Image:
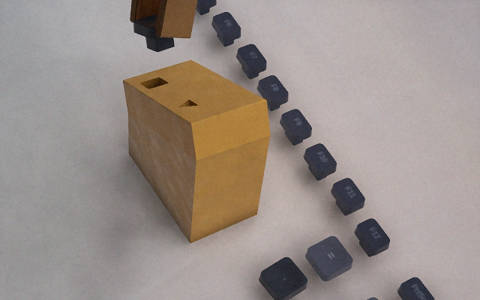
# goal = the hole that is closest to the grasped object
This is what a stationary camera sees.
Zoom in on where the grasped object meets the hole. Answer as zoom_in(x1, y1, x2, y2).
zoom_in(110, 10, 220, 120)
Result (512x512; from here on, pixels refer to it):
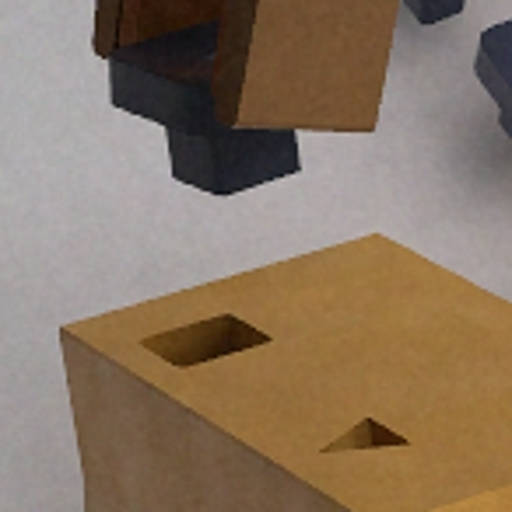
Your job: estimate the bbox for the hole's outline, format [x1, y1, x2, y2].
[134, 312, 276, 369]
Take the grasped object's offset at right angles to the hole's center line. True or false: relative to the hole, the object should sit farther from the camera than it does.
True
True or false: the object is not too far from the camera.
True
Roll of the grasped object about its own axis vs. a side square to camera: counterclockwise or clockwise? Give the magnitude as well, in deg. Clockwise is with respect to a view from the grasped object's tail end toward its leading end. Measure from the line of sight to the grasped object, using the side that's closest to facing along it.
Counterclockwise, 30°
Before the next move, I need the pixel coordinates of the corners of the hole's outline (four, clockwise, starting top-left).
(134, 341), (229, 312), (276, 340), (179, 369)
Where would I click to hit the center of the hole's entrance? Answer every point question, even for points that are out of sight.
(204, 340)
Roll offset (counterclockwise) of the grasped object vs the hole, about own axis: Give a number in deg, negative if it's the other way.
+6
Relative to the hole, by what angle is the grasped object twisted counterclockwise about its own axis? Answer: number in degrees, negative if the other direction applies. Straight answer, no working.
+6
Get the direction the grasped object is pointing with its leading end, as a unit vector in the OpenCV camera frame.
[0.10, 0.90, 0.42]
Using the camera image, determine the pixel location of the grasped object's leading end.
(236, 173)
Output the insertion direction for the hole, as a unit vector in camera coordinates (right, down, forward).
[0.11, 0.90, 0.42]
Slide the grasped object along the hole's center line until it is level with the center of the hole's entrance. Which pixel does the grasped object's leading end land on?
(264, 356)
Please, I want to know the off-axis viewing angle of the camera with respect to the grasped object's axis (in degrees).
71°
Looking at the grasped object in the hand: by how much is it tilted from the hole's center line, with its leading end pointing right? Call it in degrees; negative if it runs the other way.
0
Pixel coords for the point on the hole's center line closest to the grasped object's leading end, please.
(176, 159)
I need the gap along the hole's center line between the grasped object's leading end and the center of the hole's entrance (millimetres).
17.3 mm
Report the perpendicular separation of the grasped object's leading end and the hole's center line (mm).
7.9 mm
